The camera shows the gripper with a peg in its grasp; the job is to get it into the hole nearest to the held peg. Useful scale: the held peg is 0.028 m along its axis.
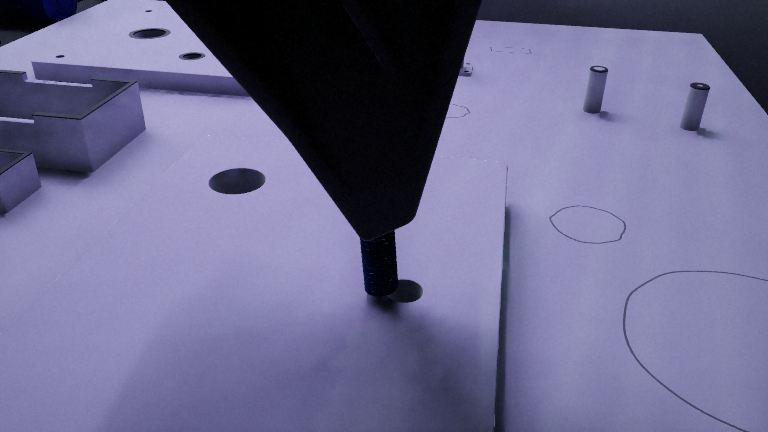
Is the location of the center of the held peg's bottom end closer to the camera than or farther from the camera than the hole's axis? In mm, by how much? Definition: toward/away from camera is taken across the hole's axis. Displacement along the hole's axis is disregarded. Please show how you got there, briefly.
Lower end at (381, 286), hole at (404, 290)
Gap along the axis ≈ 2.5 mm
Pushed straight in, it lands at (381, 295)
Its miss has a component of 5.7 px closer to the camera
Scale that way ≈ 2.58 px/mm
Offset = 5.7 / 2.58 = 2.2 mm
Final answer: 2.2 mm closer
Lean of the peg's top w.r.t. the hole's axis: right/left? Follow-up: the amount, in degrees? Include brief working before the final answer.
Lower end at (381, 286)
10 mm back along its center line: (378, 251)
If it were straight, that would be at (382, 251)
The difference has a component of 3.5 px left
At about 4.44 px/mm, that's 3.5 / 4.44 = 0.8 mm
Its top leans asin(0.8 / 10) = 5° that way, so its lower end points right
Final answer: 5° left
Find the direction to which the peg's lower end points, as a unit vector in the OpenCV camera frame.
[0.06, 0.85, 0.52]
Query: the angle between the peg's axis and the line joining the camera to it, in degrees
53
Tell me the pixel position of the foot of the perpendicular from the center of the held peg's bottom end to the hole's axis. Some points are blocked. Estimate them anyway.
(404, 282)
